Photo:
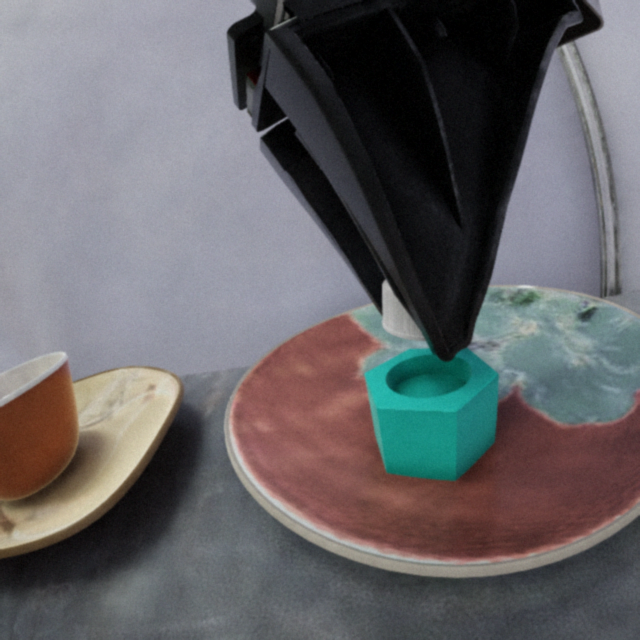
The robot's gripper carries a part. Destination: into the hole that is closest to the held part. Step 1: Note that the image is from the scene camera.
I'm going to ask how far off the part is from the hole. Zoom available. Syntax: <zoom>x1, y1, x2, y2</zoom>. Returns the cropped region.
<zoom>350, 230, 530, 410</zoom>
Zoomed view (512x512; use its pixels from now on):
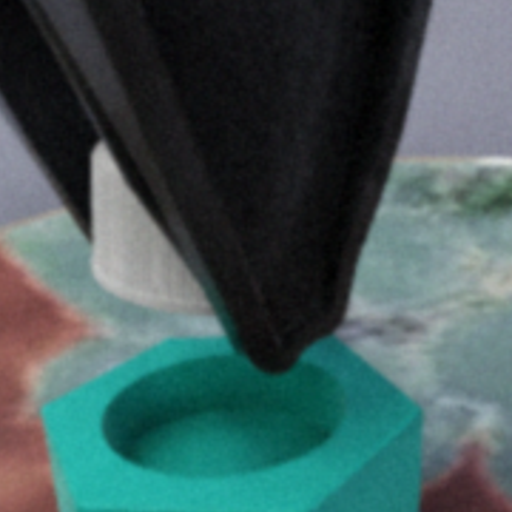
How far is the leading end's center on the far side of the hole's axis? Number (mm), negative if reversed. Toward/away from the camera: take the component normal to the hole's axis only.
+0.6
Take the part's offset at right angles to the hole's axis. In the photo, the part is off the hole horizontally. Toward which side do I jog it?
The left side
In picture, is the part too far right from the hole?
Yes
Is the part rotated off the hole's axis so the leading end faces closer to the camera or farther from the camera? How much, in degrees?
1° farther
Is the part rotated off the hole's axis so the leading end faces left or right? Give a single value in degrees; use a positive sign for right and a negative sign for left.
-7
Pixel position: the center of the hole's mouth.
(223, 408)
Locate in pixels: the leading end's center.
(220, 265)
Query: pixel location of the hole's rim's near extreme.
(228, 476)
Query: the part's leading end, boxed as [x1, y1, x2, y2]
[92, 225, 349, 317]
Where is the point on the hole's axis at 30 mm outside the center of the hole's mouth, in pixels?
(196, 171)
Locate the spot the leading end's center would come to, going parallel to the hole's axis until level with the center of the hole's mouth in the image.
(234, 404)
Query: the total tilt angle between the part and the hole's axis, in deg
7
